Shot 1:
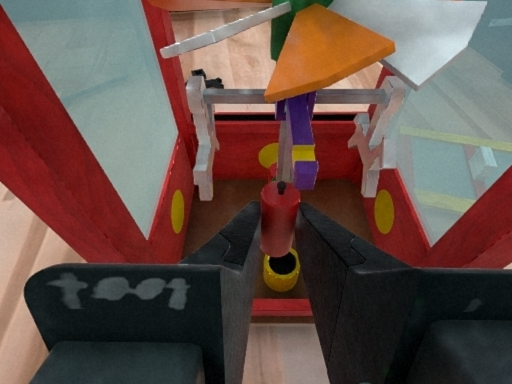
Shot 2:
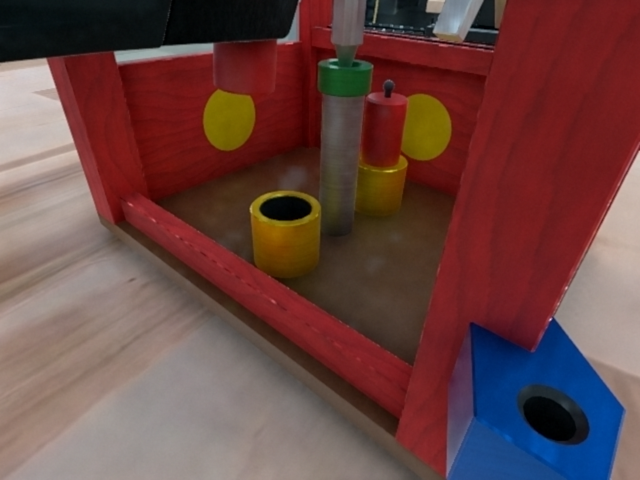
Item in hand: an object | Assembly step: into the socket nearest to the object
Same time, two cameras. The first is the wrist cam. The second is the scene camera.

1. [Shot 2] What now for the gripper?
Tilt the object's top 5° left and 3° toward the camera, pivoting on its leading end. Shift the object 9 mm right and 1 mm away from the camera. Then slide it straight in.

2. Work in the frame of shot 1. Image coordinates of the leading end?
[275, 244]

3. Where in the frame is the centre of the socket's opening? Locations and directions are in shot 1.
[282, 261]

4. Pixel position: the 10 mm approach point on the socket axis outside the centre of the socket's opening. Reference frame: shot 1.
[283, 252]

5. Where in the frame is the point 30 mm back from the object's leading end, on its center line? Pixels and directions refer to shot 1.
[280, 196]

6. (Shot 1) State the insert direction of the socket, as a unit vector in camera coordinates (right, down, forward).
[0.01, 0.63, 0.77]

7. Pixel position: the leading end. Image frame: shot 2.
[244, 89]

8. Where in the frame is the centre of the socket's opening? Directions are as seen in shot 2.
[285, 206]

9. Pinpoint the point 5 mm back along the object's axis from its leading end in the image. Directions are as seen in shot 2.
[245, 66]

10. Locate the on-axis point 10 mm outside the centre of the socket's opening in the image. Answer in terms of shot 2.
[285, 174]

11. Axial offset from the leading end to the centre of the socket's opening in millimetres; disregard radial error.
32 mm

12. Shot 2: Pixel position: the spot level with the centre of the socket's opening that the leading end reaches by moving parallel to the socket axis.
[253, 209]

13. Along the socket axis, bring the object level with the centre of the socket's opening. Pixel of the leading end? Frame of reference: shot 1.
[272, 274]
